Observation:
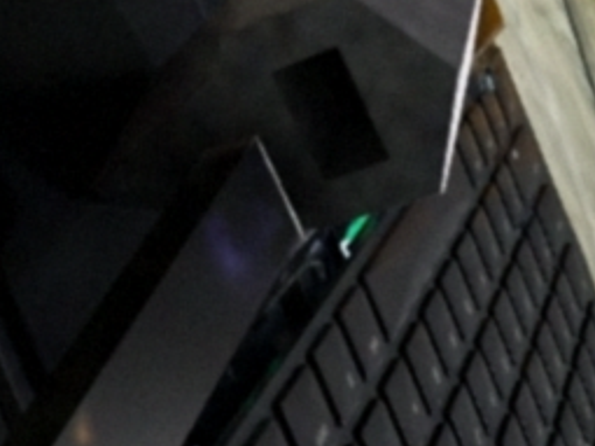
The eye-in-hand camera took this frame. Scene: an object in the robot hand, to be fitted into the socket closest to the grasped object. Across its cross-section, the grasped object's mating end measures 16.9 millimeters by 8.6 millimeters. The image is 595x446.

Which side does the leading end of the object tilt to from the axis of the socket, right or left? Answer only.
Right
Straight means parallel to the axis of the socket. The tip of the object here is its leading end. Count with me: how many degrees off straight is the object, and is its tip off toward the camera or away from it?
9 degrees, toward the camera.
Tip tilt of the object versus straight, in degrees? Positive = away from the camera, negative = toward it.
-9°
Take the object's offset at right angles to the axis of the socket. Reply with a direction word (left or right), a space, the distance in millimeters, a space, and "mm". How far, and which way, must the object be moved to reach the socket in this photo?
right 5.7 mm
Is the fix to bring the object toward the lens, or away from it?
Toward the lens, 10.8 mm.
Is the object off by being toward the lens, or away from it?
Away from the lens, 10.8 mm.
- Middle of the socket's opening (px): (330, 116)
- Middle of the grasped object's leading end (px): (256, 192)
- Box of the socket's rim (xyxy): [268, 45, 391, 182]
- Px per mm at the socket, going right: 7.4
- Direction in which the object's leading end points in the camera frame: [0.42, -0.58, 0.70]
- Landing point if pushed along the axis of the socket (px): (267, 166)
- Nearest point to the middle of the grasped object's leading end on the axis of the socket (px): (321, 141)
